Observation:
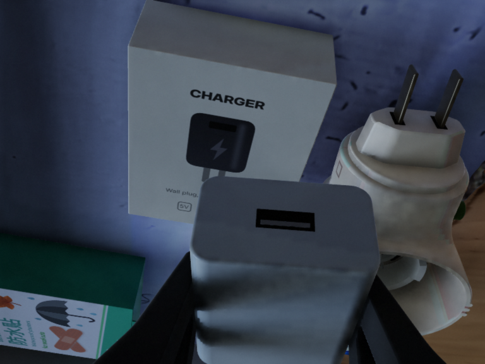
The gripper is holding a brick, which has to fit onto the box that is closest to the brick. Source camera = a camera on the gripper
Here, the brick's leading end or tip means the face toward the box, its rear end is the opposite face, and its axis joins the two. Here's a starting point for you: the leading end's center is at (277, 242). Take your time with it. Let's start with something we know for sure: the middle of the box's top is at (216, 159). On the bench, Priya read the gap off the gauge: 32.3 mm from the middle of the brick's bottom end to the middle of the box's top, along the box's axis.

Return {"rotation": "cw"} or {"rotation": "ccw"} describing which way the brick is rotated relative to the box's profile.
{"rotation": "ccw"}

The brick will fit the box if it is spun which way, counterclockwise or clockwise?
clockwise

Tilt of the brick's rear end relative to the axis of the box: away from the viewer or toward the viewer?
Toward

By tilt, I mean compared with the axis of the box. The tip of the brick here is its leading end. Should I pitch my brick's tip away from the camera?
No.

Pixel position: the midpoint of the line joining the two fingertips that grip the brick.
(276, 272)

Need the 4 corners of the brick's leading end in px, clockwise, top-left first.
(207, 173), (365, 185), (332, 295), (210, 285)

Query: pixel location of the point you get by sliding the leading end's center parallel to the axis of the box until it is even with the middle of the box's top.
(280, 155)

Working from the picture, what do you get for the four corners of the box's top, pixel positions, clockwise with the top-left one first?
(126, 44), (338, 84), (278, 238), (127, 214)

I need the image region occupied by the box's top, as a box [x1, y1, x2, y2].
[126, 44, 338, 238]

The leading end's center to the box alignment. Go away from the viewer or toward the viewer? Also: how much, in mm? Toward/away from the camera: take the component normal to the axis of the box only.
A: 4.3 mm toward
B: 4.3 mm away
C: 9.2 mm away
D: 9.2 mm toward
B

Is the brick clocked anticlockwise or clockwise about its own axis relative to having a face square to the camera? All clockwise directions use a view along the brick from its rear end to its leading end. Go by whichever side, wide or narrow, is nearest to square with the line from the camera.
Clockwise

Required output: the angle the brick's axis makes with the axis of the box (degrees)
2.6
